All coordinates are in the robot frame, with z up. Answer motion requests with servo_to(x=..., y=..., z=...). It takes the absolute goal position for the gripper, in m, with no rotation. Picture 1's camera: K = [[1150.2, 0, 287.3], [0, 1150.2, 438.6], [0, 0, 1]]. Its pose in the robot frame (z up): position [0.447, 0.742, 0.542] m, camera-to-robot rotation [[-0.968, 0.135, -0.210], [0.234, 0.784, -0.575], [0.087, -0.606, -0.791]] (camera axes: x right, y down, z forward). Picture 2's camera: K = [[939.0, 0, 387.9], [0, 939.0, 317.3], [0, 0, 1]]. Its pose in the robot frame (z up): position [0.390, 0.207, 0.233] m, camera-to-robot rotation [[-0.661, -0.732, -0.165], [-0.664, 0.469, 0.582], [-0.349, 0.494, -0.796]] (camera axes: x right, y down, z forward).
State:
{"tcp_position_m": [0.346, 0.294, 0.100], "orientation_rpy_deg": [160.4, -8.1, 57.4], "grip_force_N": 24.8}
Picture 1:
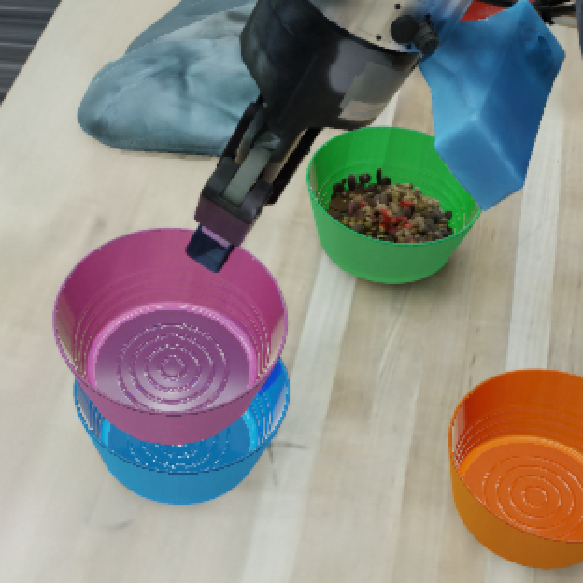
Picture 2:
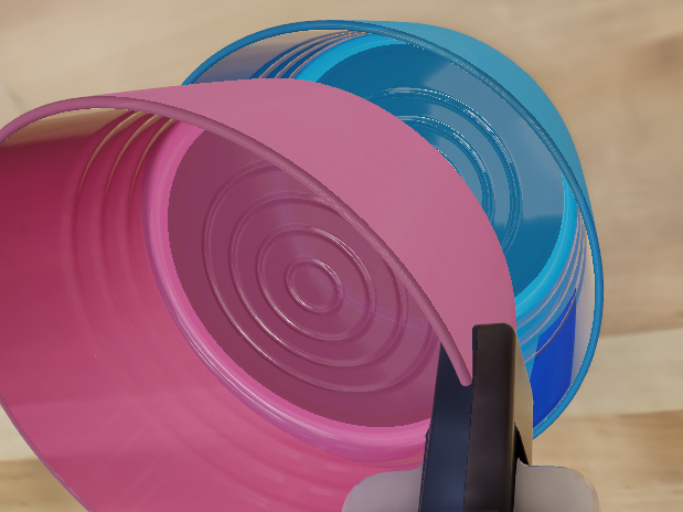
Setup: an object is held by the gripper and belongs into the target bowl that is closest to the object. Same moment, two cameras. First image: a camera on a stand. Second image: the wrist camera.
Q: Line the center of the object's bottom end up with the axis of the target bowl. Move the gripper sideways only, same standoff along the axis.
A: servo_to(x=0.340, y=0.295, z=0.100)
